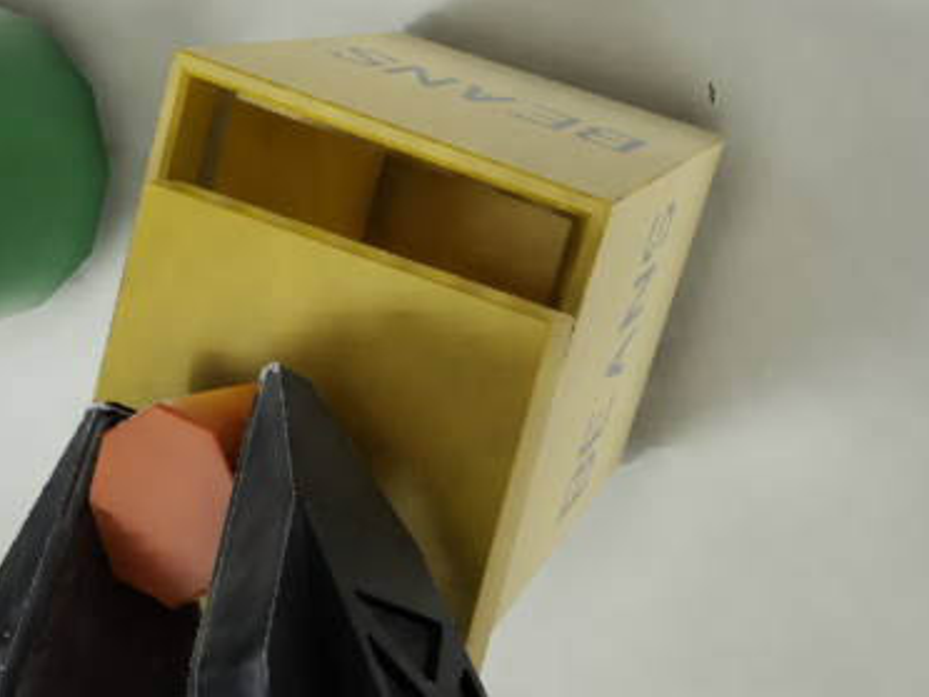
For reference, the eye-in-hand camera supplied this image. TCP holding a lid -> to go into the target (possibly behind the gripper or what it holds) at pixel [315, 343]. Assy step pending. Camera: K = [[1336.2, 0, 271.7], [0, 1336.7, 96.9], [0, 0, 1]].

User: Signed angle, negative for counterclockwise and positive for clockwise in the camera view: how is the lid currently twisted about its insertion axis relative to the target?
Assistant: -4°
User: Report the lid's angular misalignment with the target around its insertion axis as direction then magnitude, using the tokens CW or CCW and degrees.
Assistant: CCW 4
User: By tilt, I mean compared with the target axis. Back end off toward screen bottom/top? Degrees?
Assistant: Toward screen top, 9°
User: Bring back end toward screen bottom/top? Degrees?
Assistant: Toward screen bottom, 9°
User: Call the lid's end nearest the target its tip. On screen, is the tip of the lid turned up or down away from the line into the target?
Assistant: down
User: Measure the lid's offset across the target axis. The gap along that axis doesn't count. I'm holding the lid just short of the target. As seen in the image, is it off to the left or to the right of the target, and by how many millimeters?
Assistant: To the right, 5 mm
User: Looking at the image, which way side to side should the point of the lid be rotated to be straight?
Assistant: Left
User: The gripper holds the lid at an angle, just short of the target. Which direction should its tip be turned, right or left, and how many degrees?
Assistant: Left, 4 degrees
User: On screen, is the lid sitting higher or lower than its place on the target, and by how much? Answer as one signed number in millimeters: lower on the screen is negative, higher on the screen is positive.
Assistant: -9 mm
